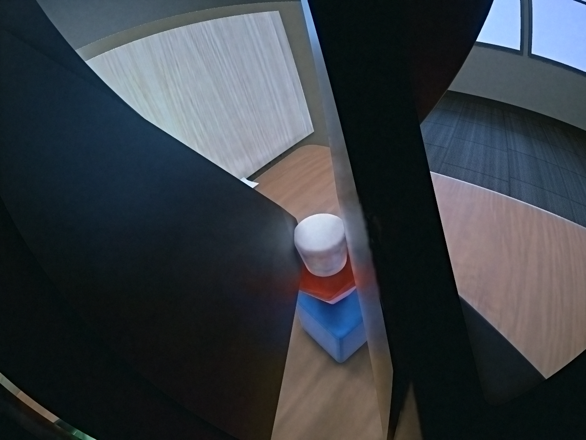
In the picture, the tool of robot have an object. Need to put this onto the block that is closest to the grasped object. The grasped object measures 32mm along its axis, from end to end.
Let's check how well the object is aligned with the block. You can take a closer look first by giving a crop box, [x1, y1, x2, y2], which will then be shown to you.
[250, 150, 470, 370]
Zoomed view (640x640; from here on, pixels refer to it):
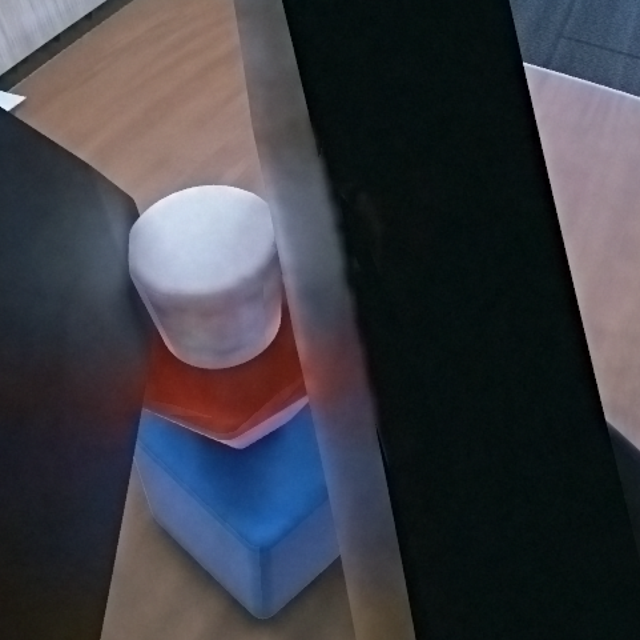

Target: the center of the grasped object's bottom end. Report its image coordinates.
[240, 401]

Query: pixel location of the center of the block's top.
[268, 413]

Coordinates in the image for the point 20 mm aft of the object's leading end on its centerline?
[218, 307]

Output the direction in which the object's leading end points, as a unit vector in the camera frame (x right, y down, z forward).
[0.24, 0.73, 0.63]

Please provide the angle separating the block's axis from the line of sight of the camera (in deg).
33

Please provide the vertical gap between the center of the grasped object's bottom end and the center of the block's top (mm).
1

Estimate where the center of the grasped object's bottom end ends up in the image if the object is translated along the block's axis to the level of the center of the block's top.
[240, 406]

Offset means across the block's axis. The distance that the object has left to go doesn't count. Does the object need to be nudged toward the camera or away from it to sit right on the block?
Toward it

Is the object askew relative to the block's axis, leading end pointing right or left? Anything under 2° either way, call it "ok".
Right

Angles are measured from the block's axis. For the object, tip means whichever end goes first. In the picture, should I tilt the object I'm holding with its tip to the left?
Yes
